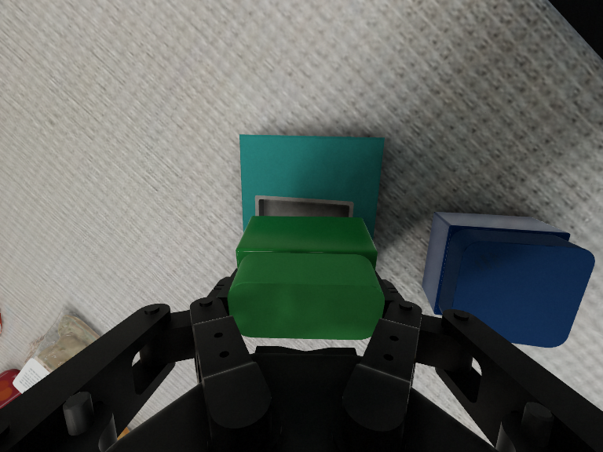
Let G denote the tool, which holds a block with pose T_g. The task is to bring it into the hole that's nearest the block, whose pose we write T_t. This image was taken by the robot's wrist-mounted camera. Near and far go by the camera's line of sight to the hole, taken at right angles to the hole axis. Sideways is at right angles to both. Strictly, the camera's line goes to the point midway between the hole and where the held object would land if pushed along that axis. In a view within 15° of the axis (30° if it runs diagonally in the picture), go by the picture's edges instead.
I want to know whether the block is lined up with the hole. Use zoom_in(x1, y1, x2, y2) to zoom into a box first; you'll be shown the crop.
zoom_in(230, 150, 470, 390)
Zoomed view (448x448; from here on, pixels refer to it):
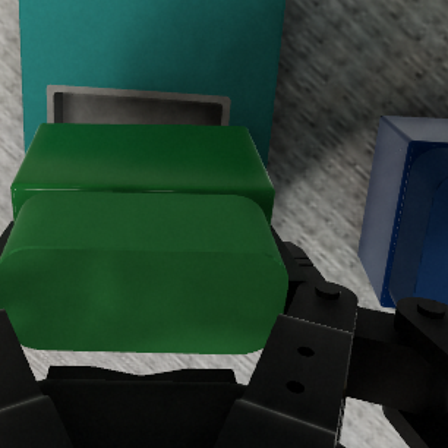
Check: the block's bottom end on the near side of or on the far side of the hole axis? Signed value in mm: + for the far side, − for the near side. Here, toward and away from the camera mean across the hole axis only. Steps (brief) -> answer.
Leading end at (141, 213), hole at (132, 177)
Gap along the axis ≈ 31.5 mm
Pushed straight in, it lands at (156, 179)
Its miss has a component of 9.7 px to the near side
Scale that way ≈ 2.36 px/mm
Offset = 9.7 / 2.36 = 4.1 mm
=> -4.1
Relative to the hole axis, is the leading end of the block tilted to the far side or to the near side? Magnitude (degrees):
3 degrees to the near side
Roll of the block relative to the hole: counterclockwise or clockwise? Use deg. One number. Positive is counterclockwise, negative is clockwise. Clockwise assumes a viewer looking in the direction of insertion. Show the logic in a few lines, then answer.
Across its leading end, its midline runs from (45, 211) to (238, 214)
Matched to the hole, that would run from (45, 211) to (238, 215)
So it's rolled about 0°
=> 0
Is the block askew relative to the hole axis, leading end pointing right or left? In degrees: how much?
13 degrees left
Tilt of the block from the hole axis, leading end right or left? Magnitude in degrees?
13 degrees left
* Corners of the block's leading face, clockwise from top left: (38, 122), (248, 125), (229, 290), (51, 286)
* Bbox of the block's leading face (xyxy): [38, 122, 248, 290]
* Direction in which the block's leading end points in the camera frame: [0.02, -0.42, 0.91]
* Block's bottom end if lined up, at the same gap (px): (113, 211)
